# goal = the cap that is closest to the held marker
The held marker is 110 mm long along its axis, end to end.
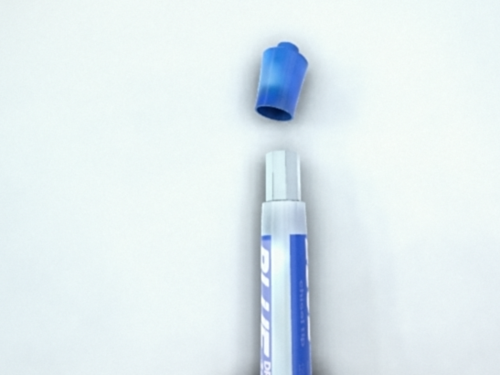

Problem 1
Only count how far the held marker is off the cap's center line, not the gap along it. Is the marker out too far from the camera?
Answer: No
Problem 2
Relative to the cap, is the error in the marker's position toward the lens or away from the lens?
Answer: Toward the lens
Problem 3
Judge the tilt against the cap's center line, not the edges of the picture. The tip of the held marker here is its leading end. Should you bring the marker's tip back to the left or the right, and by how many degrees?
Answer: The right, 12°
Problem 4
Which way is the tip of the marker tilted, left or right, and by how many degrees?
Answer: Left, 12 degrees
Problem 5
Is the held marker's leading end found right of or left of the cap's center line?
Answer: right
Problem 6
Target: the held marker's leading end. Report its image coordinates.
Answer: (283, 154)
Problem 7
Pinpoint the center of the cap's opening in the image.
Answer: (274, 113)
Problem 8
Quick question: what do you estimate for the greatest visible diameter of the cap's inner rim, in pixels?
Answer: 36
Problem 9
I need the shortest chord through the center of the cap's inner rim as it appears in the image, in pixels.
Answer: 12
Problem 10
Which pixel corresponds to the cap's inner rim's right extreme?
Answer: (291, 117)
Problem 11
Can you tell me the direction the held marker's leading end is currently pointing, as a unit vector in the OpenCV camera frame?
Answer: [-0.03, -0.99, 0.16]
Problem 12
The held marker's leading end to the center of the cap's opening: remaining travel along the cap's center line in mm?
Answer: 16.3 mm
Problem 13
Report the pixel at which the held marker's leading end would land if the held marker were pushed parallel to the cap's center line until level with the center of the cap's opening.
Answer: (291, 115)
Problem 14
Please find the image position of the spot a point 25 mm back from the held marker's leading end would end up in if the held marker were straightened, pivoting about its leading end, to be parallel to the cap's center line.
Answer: (269, 218)
